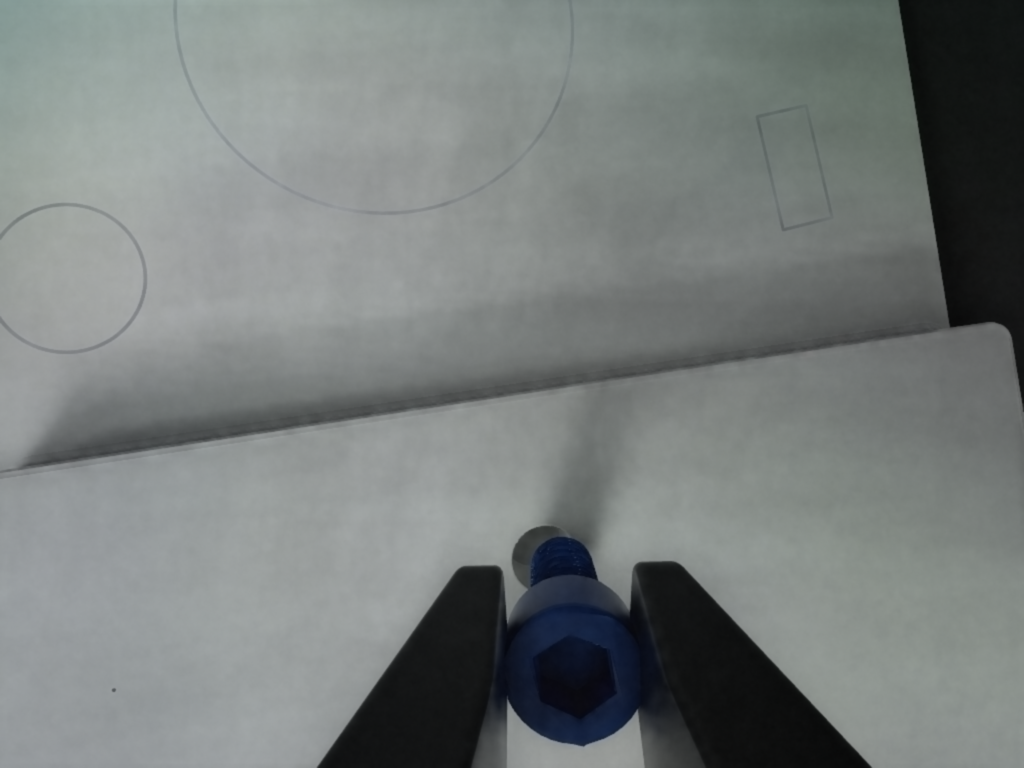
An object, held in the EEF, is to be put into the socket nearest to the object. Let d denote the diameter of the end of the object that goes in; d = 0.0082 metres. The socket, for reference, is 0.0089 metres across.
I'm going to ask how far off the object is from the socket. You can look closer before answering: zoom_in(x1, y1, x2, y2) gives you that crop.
zoom_in(490, 460, 700, 670)
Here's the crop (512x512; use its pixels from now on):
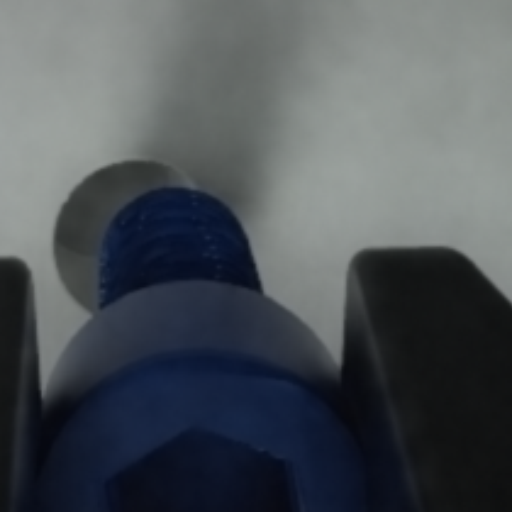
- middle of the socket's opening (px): (134, 241)
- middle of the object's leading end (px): (174, 258)
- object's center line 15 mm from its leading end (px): (187, 370)
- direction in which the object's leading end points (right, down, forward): [0.04, -0.05, 1.00]
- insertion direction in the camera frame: [-0.10, 0.03, 0.99]
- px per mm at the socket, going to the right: 17.5
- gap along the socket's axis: 3 mm
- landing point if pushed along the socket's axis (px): (164, 243)
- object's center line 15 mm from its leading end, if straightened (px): (235, 345)
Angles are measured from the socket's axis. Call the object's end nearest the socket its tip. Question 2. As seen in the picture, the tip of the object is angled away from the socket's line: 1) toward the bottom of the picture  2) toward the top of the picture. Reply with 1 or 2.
2
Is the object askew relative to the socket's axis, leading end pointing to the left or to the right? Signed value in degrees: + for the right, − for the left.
8
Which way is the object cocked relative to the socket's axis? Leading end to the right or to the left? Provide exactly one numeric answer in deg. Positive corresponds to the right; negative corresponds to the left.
8
